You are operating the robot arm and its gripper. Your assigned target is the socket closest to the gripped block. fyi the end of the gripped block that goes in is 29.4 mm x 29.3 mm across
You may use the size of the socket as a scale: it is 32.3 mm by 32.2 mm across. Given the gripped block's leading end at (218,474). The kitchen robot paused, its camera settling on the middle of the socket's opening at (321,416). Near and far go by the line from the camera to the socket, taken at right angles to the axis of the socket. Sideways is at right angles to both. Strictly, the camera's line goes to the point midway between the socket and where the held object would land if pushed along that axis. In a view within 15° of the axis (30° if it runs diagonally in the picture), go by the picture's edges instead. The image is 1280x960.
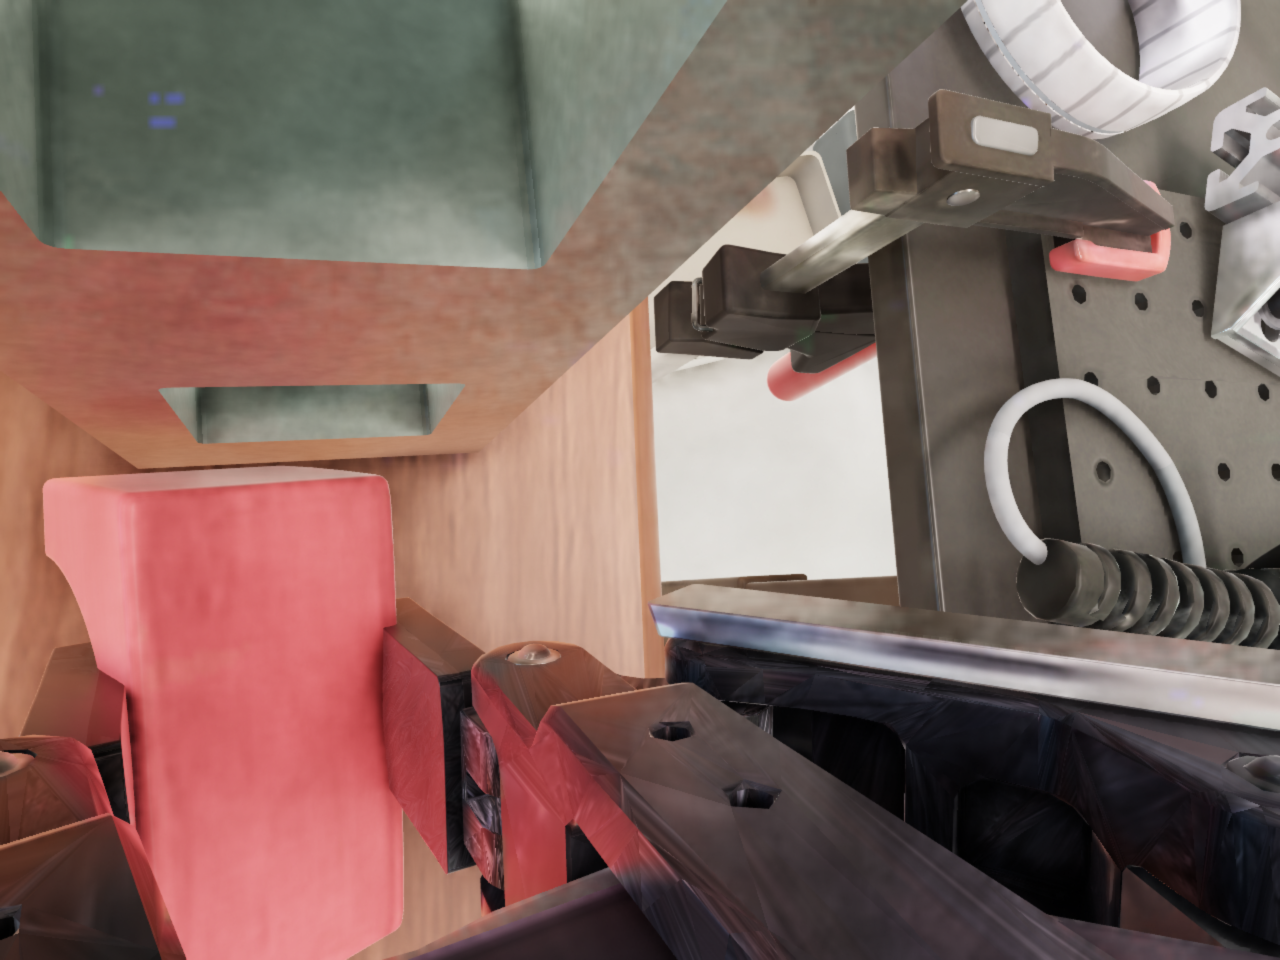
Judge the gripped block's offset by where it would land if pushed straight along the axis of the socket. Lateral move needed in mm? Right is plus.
12.1 mm

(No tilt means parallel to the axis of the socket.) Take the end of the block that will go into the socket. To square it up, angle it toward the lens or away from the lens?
Away from the lens

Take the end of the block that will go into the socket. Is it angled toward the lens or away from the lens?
Toward the lens

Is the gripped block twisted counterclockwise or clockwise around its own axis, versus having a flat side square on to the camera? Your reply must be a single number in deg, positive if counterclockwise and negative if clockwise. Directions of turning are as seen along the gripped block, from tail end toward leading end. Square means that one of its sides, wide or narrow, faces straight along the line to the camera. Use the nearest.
-21

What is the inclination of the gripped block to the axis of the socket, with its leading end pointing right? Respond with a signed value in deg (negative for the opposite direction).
1

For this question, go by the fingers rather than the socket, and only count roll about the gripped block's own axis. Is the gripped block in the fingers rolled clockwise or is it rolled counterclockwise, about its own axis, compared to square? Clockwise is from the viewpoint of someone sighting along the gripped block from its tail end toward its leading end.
clockwise

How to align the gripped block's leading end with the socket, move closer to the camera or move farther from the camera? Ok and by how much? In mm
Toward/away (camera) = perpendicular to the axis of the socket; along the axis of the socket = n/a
1.9 mm farther

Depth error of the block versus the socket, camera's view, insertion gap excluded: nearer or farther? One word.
nearer

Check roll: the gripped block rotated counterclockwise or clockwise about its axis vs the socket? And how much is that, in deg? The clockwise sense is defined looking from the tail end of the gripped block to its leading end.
27 degrees clockwise

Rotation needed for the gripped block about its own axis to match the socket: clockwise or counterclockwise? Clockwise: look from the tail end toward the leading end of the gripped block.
counterclockwise

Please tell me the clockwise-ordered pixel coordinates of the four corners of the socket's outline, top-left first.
(154,387), (466,383), (431,435), (198,444)

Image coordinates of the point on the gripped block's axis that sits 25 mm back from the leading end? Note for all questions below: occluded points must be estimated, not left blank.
(229,675)

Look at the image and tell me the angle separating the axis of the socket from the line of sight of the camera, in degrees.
78

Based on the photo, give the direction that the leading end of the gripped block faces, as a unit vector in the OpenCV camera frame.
[-0.01, -1.00, -0.09]

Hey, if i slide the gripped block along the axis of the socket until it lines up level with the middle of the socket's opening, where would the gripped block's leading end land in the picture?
(215,414)

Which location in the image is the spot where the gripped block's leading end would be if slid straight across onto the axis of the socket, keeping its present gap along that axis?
(325,471)
